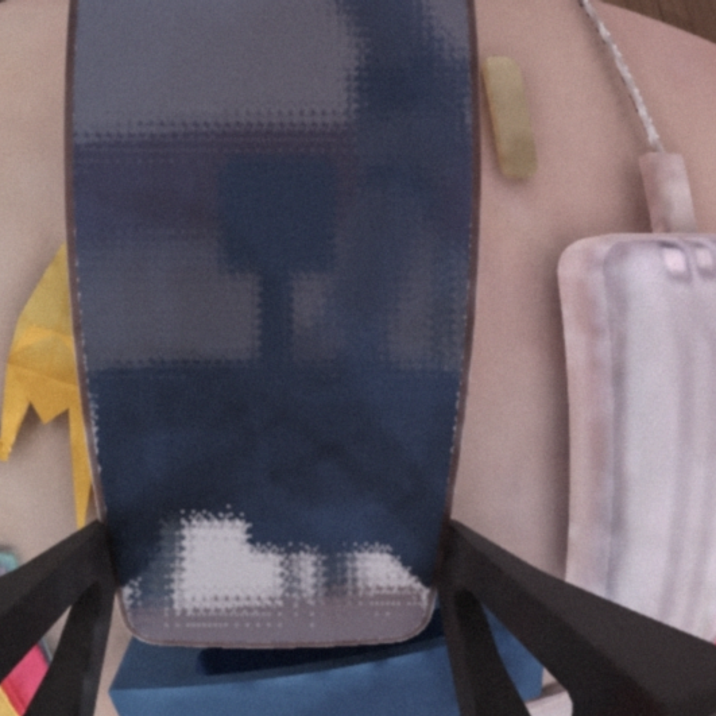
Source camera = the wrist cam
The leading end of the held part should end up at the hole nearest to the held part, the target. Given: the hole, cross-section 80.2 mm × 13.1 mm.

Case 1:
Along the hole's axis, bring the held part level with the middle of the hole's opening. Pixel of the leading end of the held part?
(281, 660)
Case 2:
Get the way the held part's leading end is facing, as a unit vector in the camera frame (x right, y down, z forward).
[0.00, 0.95, 0.31]
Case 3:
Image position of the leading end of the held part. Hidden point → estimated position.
(276, 638)
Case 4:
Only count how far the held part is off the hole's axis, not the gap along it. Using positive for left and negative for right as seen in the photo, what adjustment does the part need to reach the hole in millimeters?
-16 mm
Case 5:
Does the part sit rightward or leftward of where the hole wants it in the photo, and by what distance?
Leftward, 16 mm
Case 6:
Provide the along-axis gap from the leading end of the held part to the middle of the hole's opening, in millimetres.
8
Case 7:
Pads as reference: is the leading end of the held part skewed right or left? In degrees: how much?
1 degree right
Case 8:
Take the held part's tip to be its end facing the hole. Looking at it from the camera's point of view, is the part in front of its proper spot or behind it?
front
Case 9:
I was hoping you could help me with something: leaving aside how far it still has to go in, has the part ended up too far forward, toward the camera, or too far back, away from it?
forward
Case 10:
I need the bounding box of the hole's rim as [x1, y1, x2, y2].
[192, 598, 491, 676]
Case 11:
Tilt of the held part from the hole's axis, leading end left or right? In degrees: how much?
9 degrees left
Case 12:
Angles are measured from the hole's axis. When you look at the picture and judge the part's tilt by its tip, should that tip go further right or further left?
The tip should go further right.
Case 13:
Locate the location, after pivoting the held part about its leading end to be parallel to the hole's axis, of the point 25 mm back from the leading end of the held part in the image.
(257, 555)
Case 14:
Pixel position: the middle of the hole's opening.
(341, 642)
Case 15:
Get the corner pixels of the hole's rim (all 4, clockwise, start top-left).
(199, 648), (475, 598), (491, 623), (192, 676)
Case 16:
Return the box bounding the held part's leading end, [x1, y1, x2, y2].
[142, 620, 408, 651]
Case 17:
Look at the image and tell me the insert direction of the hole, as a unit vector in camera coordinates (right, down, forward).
[0.18, 0.97, 0.15]
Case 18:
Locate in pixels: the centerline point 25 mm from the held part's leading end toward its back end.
(275, 563)
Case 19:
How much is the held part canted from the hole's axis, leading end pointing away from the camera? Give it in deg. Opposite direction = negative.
+10
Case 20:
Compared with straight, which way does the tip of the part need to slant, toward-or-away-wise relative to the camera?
Toward the camera
